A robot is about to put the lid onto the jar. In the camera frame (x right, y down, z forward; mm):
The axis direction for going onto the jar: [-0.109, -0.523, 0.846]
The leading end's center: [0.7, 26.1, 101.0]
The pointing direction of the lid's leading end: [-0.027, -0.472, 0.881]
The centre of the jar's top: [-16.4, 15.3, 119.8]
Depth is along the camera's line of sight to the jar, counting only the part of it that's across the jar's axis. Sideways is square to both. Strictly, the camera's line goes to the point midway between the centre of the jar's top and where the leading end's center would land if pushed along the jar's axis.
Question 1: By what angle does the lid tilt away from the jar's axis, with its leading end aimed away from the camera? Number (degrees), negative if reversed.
4
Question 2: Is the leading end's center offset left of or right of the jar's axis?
Right
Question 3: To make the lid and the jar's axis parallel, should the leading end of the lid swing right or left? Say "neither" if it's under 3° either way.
Left
